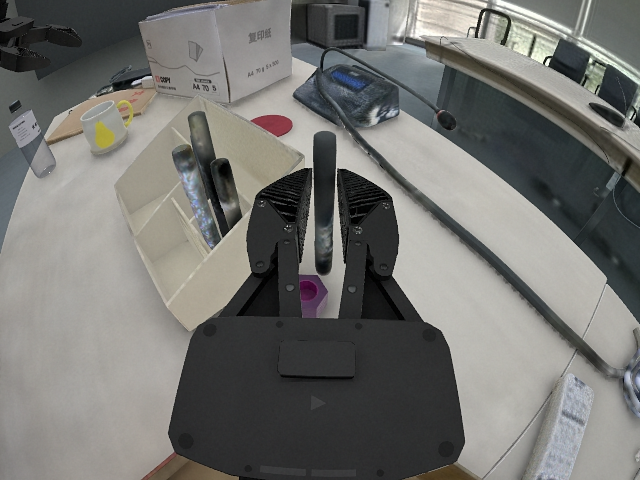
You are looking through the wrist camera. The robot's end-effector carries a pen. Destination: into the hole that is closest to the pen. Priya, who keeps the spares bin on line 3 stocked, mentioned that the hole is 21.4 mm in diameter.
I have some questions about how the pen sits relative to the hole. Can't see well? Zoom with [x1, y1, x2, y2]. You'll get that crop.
[270, 220, 370, 320]
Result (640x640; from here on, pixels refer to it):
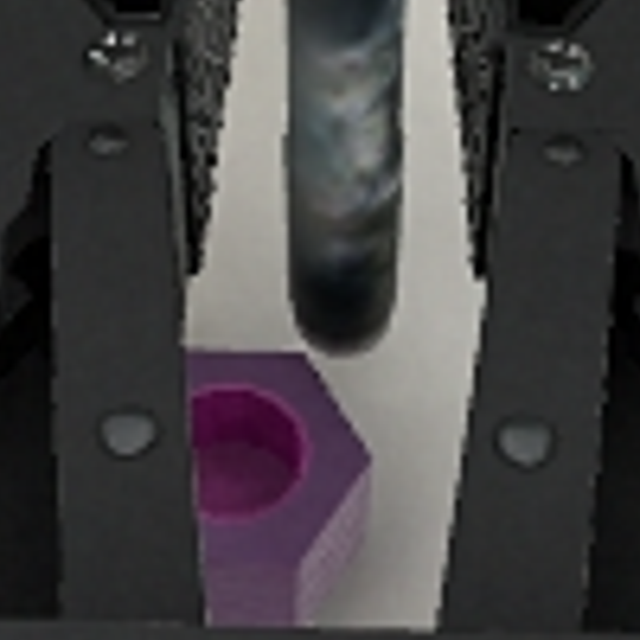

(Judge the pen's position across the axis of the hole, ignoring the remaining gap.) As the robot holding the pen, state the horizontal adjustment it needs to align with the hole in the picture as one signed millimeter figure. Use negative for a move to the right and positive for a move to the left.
+16.4 mm

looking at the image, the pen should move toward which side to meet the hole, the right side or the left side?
the left side

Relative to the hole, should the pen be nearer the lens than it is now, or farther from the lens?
Nearer

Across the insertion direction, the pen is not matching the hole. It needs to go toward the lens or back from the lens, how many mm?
Toward the lens, 19.6 mm.

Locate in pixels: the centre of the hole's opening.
(229, 451)

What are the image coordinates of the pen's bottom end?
(342, 320)

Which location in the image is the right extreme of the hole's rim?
(304, 452)

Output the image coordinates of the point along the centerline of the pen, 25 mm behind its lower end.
(343, 219)

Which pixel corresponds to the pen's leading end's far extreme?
(341, 280)

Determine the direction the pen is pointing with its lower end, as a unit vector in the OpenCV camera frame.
[0.00, 0.64, 0.77]

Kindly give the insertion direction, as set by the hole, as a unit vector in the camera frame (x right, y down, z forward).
[-0.02, 0.64, 0.77]

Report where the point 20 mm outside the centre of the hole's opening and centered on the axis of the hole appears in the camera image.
(226, 378)

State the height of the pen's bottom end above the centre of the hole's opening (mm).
5.0

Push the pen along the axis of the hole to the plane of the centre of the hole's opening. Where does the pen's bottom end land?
(341, 339)

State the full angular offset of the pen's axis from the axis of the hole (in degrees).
1
